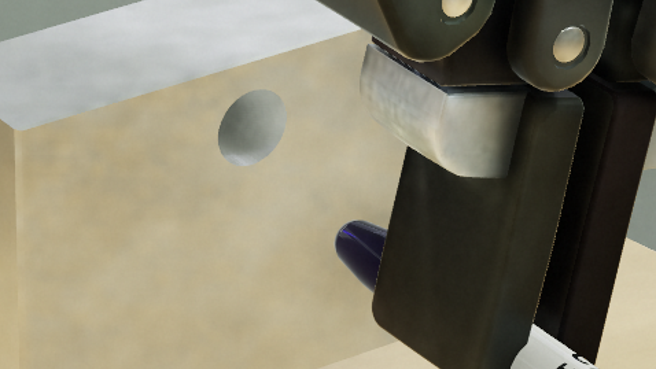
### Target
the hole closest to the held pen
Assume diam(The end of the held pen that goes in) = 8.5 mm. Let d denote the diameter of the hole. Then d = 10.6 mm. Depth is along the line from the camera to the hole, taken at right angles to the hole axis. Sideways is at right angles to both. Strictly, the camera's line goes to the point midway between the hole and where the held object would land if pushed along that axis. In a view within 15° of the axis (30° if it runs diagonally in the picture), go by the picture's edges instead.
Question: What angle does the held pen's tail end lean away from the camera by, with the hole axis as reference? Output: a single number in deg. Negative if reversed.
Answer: -1

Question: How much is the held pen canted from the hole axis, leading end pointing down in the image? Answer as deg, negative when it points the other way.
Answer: 0

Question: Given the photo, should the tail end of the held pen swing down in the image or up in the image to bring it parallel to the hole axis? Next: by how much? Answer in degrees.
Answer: 0 degrees

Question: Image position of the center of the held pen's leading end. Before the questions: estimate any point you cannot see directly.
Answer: (347, 236)

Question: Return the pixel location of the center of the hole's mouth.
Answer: (252, 127)

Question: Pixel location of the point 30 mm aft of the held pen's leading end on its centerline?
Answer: (489, 336)

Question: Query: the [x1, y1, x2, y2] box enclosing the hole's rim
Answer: [217, 89, 286, 165]

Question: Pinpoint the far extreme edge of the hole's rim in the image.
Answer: (277, 145)

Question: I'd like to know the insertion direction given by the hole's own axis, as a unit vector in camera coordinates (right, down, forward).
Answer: [-0.52, -0.39, 0.77]

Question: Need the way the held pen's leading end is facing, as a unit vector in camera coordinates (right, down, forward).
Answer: [-0.51, -0.39, 0.77]

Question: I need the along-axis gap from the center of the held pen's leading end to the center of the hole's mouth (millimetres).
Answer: 24 mm

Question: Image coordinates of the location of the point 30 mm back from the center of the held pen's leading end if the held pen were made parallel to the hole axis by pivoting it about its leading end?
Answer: (491, 335)

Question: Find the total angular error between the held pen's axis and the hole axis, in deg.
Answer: 1 degree
